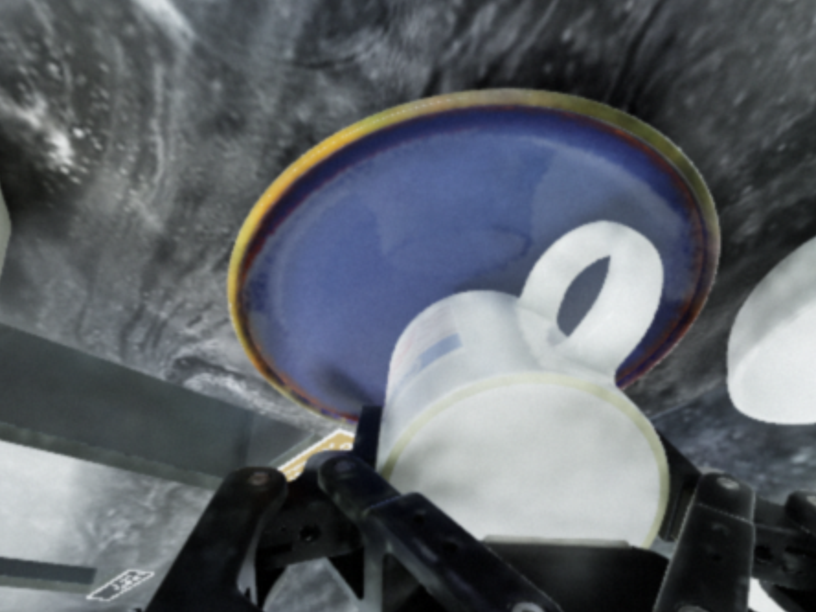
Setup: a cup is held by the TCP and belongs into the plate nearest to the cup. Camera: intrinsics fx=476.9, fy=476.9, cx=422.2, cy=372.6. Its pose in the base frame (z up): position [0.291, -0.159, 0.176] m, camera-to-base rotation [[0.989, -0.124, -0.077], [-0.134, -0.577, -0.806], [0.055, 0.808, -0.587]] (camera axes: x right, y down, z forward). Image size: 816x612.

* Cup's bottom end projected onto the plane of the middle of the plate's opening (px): (471, 336)
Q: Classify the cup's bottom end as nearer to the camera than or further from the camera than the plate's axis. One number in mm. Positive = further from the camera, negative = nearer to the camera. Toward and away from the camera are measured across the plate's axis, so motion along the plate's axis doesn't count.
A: 2
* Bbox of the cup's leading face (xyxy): [389, 290, 566, 454]
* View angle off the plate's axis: 50°
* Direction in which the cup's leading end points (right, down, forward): [-0.02, -0.37, 0.93]
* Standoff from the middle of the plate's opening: 25 mm
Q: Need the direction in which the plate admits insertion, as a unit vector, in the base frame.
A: [0.00, 0.00, -1.00]
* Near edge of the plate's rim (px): (435, 111)
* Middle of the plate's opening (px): (469, 334)
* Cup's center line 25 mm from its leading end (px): (485, 401)
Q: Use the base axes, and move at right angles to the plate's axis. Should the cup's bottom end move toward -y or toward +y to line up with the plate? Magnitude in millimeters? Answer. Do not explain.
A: 2 mm +y
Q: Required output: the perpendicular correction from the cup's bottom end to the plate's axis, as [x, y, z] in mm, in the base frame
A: [-1.1, 1.6, 0.0]
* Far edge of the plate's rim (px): (485, 437)
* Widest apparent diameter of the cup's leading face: 178 px
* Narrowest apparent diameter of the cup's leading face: 162 px
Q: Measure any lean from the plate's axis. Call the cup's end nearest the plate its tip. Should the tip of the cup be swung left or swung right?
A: It should be swung right.
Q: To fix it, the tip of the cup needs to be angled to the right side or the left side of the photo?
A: It needs to be angled to the right side.
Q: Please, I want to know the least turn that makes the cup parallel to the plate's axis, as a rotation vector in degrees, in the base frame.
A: [32, -3, 0]
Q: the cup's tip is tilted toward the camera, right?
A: no
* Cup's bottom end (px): (478, 377)
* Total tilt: 32°
